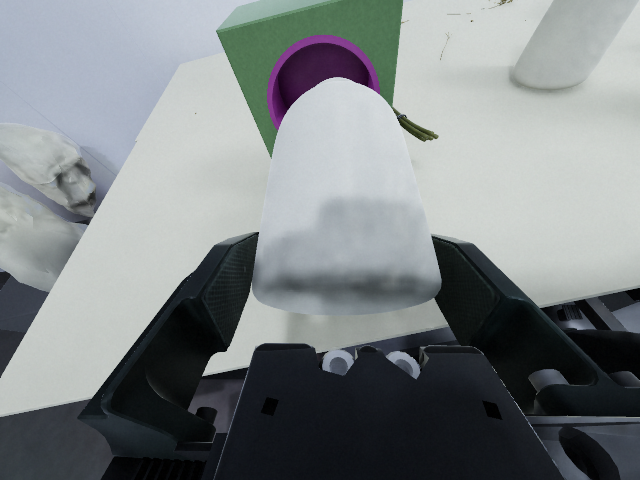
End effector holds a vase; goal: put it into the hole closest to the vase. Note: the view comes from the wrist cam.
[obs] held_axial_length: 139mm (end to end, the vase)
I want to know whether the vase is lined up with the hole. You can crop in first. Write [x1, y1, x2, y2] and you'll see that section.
[120, 0, 500, 380]
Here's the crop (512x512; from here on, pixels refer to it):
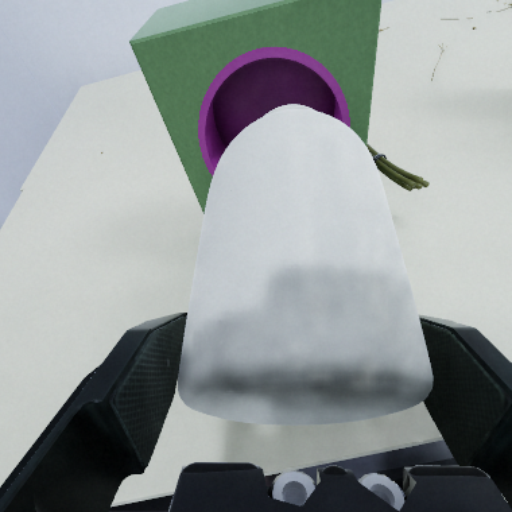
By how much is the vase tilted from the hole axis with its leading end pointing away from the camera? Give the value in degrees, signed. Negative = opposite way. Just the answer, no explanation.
-5
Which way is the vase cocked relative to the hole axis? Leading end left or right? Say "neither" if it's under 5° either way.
neither
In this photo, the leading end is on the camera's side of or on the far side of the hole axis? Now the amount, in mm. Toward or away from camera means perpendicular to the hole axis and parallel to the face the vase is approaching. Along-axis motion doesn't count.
Camera's side, 0.8 mm
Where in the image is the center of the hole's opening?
(273, 146)
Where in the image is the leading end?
(290, 151)
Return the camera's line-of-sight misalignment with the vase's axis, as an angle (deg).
31°
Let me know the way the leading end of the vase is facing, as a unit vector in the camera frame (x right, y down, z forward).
[0.01, -0.88, 0.47]
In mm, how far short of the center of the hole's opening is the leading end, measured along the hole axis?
9.2 mm
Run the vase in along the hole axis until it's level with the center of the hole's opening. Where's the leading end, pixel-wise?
(289, 143)
